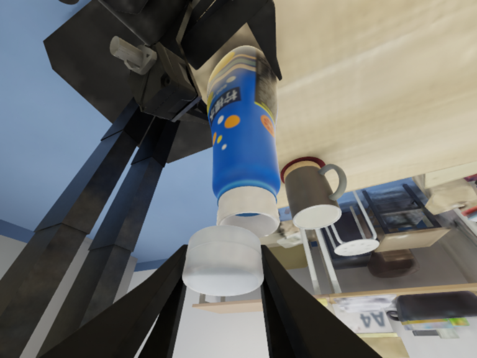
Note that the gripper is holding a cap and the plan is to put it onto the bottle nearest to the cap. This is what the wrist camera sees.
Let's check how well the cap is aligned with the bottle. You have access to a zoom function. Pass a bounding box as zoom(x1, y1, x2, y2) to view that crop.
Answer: zoom(150, 130, 330, 310)
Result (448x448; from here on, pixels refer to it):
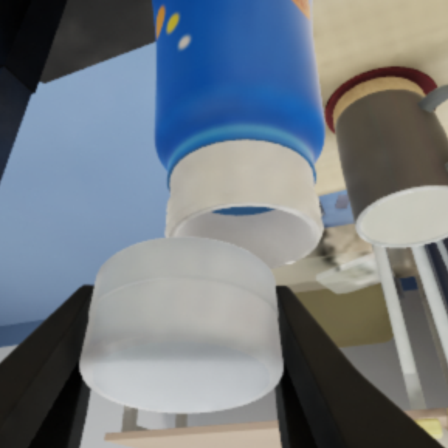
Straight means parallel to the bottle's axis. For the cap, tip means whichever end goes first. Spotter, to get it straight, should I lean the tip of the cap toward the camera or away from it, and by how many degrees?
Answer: Toward the camera, 8°
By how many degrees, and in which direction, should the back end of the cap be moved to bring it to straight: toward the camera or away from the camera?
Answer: 8°, away from the camera
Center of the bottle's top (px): (244, 241)
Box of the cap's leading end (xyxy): [96, 234, 275, 328]
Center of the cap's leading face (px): (186, 287)
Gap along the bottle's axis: 6 mm
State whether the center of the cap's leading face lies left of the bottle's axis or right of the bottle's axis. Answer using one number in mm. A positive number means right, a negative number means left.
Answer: -13
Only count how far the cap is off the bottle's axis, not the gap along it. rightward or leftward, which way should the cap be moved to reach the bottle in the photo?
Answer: rightward
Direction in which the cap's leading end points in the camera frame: [-0.01, -0.65, 0.76]
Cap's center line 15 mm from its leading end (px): (183, 354)
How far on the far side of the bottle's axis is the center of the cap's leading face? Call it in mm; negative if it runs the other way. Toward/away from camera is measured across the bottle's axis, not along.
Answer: +11
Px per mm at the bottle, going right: 4.5
